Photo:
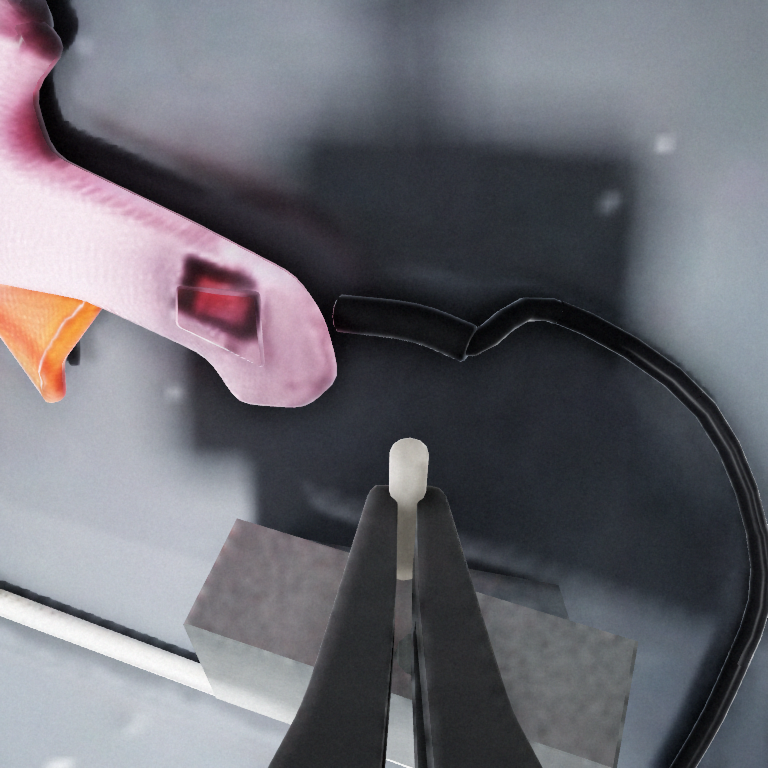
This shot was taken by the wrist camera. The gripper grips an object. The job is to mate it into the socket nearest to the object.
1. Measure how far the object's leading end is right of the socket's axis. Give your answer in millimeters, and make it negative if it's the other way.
-2.7

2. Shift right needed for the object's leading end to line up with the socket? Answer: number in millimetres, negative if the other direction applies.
+2.7

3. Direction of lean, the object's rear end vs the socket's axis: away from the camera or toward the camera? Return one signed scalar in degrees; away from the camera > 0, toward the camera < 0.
+1.6

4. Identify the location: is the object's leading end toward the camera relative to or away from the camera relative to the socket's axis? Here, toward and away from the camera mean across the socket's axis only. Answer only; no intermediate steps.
away

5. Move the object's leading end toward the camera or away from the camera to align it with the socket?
toward

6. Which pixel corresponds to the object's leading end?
(403, 567)

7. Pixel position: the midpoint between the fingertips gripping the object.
(405, 505)

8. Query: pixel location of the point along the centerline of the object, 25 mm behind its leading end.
(408, 465)

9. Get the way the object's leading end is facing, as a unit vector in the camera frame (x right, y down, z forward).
[-0.01, 0.64, 0.77]

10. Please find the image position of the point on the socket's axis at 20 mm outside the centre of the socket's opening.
(421, 599)

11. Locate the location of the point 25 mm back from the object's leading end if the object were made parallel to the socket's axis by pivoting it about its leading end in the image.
(405, 470)

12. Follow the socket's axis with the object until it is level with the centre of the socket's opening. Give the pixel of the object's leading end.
(402, 631)

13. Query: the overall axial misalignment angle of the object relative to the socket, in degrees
1.7°
